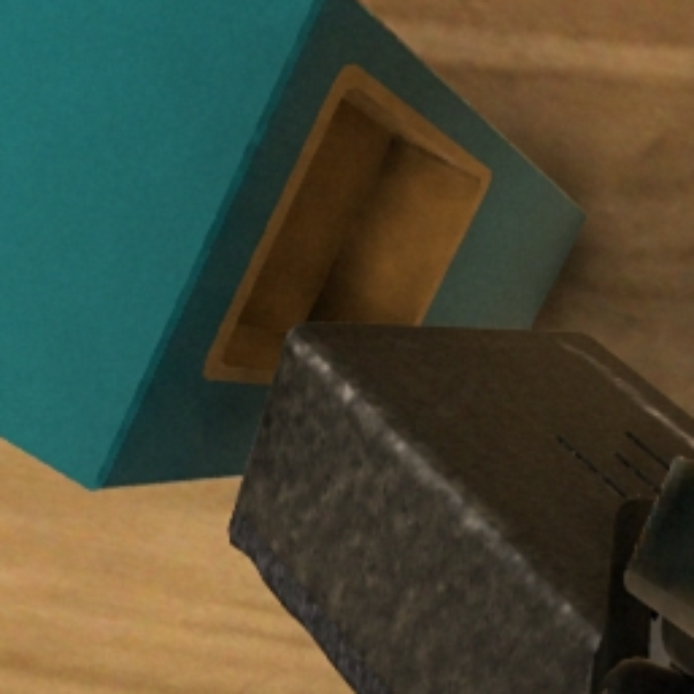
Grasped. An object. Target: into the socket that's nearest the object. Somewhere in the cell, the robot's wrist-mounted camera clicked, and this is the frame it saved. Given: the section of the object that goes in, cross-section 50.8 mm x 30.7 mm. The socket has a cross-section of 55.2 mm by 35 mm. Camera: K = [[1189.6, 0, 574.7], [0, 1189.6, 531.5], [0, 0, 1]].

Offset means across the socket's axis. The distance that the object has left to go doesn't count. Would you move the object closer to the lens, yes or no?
No
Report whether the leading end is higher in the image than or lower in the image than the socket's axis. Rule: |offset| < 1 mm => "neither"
Lower
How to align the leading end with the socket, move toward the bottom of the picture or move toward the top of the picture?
Up
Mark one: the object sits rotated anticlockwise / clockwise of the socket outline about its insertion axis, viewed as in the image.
anticlockwise
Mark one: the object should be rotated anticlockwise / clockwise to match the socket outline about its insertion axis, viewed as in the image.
clockwise
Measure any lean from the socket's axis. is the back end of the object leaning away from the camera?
no
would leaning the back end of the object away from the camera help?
yes
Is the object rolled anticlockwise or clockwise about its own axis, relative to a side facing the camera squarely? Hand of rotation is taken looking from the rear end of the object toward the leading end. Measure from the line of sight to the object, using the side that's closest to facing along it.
Anticlockwise
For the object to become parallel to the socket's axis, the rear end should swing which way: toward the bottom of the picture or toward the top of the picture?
Up
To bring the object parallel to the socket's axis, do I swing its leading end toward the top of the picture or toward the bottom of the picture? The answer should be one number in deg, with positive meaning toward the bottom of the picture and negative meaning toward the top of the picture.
10
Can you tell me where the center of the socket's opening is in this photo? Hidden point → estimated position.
[369, 260]
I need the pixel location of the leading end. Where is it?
[413, 420]
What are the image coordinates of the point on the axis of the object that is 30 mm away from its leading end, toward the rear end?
[554, 557]
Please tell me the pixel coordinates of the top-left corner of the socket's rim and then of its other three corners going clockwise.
[348, 80], [484, 181], [384, 383], [215, 367]
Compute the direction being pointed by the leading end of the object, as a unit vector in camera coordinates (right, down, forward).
[-0.63, -0.59, 0.51]
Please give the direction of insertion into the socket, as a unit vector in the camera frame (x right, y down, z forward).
[-0.86, -0.49, 0.12]
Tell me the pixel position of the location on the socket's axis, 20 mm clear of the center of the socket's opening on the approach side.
[497, 330]
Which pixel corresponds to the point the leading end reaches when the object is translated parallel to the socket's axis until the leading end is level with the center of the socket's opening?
[309, 362]
